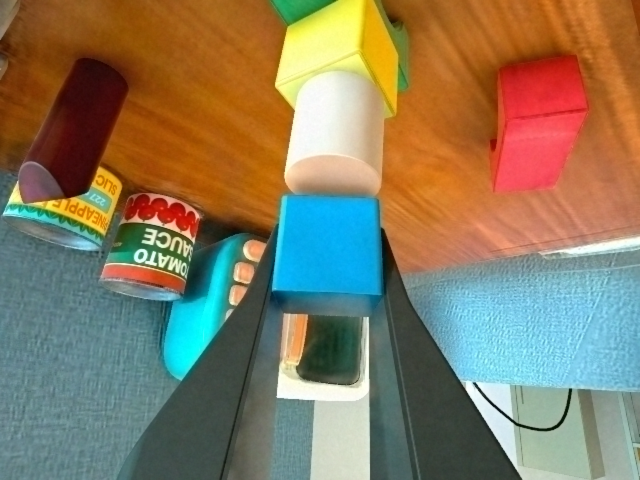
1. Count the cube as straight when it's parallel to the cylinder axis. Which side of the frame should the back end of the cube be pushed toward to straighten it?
Left
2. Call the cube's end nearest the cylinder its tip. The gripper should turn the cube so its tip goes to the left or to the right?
So the tip goes to the right.
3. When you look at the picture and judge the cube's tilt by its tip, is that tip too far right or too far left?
The tip is too far left.
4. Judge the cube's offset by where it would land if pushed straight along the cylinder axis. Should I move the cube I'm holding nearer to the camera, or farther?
I should move it nearer.
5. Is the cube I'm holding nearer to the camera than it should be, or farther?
It's farther than it should be.
